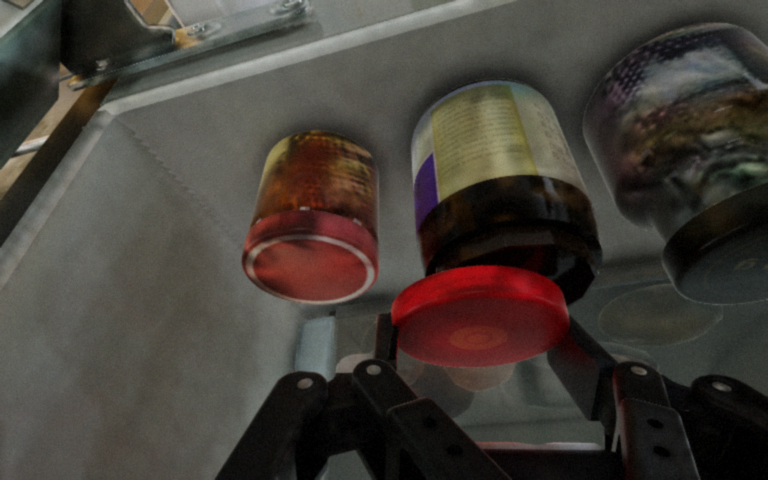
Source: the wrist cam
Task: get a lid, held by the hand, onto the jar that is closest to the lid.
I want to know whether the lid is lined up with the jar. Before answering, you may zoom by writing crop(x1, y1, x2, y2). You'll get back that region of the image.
crop(250, 80, 650, 480)
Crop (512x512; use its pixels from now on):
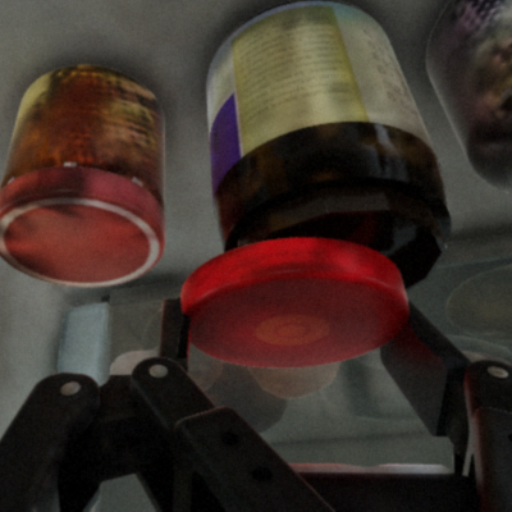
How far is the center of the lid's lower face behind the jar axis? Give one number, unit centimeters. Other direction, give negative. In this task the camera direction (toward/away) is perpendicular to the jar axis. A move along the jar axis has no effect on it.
0.67
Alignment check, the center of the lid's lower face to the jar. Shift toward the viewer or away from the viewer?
toward
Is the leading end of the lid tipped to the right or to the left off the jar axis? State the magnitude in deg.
1° right
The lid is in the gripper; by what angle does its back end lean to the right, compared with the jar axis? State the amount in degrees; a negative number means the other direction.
-1
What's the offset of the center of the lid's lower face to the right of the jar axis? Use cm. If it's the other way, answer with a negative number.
-1.54
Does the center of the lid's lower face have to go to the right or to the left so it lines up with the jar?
right
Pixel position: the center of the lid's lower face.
(287, 295)
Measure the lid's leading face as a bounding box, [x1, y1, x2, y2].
[181, 236, 401, 338]
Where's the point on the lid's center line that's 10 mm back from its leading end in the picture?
(291, 327)
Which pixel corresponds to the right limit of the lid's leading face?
(401, 282)
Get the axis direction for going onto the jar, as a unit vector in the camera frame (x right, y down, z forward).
[0.00, -0.79, 0.61]
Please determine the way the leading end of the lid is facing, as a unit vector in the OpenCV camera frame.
[0.02, -0.80, 0.60]
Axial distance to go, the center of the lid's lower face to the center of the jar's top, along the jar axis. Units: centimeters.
0.26 cm
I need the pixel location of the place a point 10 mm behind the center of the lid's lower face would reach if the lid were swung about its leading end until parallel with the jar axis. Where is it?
(292, 327)
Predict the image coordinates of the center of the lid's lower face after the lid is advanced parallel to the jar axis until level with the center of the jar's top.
(286, 288)
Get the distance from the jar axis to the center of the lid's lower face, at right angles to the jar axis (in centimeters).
1.68
